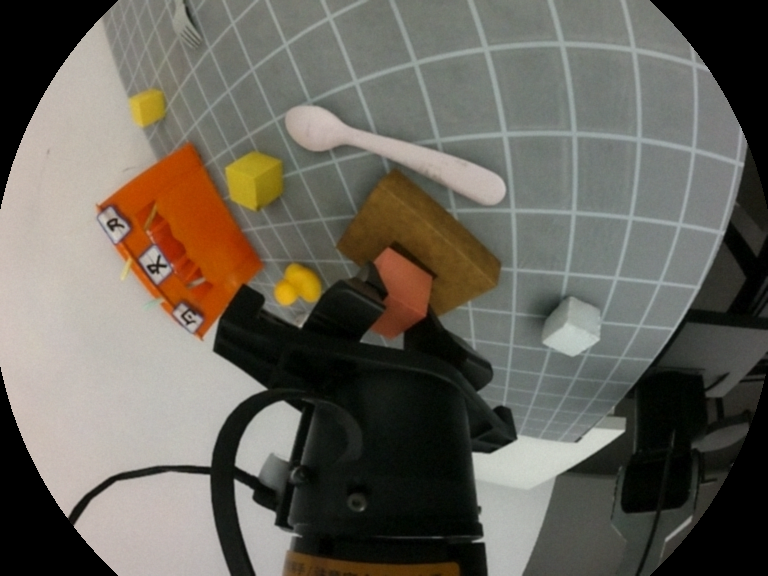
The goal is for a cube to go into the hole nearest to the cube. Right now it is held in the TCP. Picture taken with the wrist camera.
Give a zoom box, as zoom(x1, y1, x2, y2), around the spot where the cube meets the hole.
zoom(330, 210, 480, 360)
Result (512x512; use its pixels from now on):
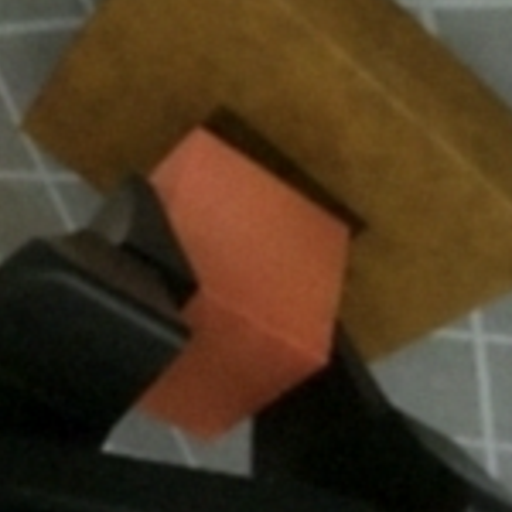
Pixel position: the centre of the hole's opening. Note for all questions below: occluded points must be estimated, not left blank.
(247, 207)
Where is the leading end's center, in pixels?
(221, 226)
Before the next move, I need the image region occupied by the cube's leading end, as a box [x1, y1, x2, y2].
[100, 122, 351, 313]
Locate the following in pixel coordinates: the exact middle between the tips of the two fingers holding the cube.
(211, 265)
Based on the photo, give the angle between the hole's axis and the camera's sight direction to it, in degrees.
48.7
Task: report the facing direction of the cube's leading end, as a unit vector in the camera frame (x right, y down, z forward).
[0.19, -0.71, 0.68]
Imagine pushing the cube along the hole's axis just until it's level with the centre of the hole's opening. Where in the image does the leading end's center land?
(246, 185)
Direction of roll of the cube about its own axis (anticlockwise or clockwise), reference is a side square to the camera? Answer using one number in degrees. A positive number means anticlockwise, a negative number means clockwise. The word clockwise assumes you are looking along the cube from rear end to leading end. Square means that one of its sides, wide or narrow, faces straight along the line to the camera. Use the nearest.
-26.0
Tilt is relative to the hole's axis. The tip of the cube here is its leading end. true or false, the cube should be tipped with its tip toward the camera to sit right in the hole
true
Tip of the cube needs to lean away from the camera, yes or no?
No
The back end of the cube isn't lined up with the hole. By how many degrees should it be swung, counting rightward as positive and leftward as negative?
-12.1°
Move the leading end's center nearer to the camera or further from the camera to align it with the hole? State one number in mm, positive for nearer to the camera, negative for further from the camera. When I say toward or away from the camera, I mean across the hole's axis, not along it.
-5.6
